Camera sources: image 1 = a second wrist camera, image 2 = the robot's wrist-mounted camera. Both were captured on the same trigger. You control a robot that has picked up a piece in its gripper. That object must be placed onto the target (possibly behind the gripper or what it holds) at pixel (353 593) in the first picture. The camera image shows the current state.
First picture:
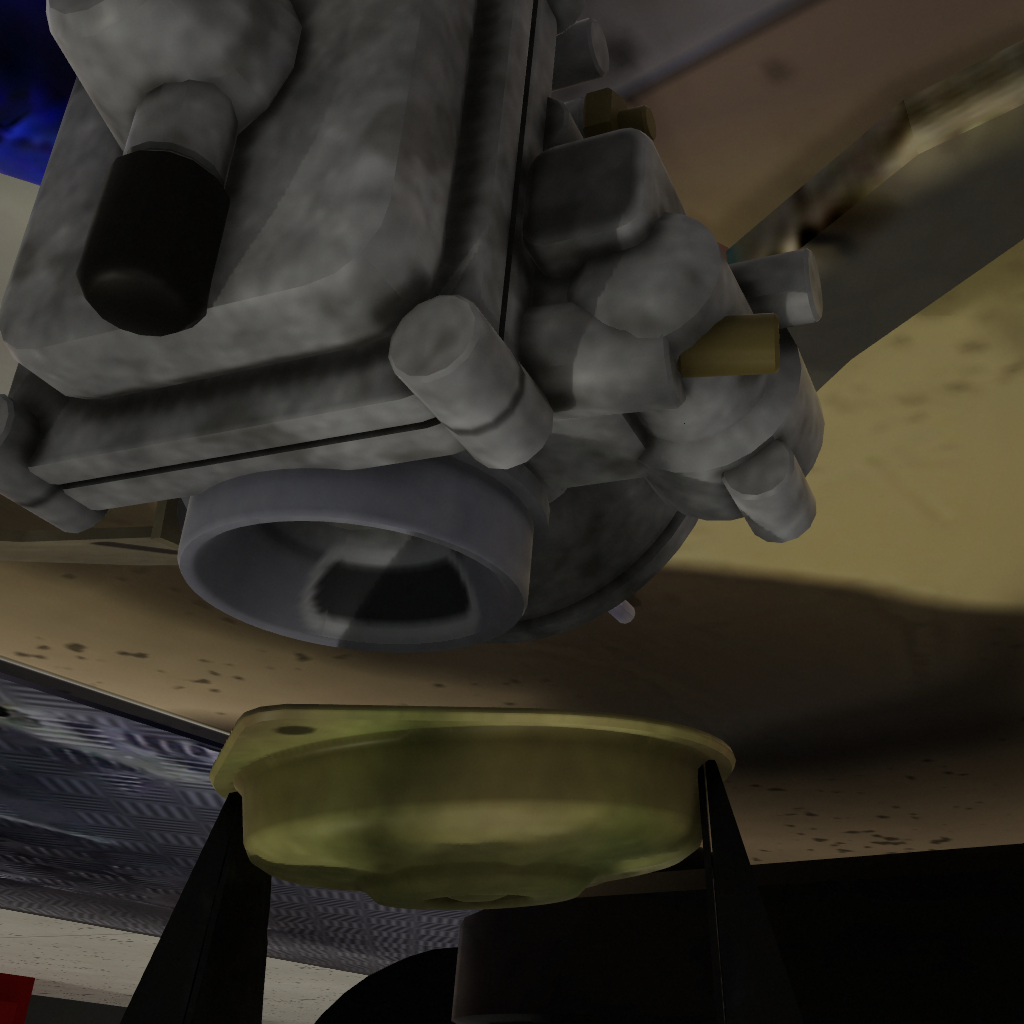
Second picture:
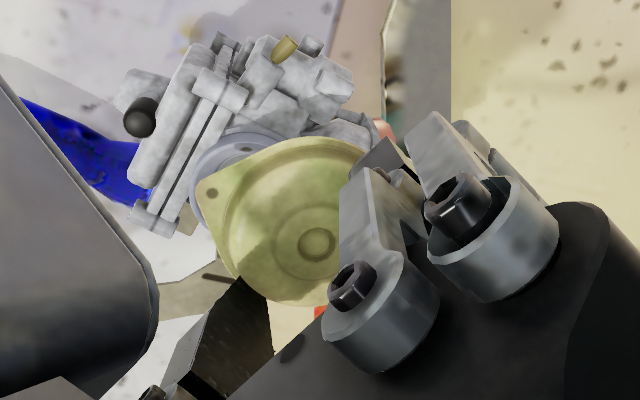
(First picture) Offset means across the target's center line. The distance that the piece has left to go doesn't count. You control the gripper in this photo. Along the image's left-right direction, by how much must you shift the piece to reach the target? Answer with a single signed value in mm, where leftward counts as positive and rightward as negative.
+14 mm
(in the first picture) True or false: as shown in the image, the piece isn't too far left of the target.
True
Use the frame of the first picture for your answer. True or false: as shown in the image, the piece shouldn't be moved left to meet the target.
False
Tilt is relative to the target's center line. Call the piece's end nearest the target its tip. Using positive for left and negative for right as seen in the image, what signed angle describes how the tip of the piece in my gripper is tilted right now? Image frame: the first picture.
6.9°
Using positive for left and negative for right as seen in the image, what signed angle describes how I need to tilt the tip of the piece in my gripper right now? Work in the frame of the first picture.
-6.9°
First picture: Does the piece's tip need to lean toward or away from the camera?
It needs to lean away from the camera.
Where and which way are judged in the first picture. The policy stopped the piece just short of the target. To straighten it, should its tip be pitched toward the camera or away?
Its tip should be pitched away from the camera.
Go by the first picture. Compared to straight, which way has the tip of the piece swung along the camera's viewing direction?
Toward the camera
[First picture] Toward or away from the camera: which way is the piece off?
Away from the camera
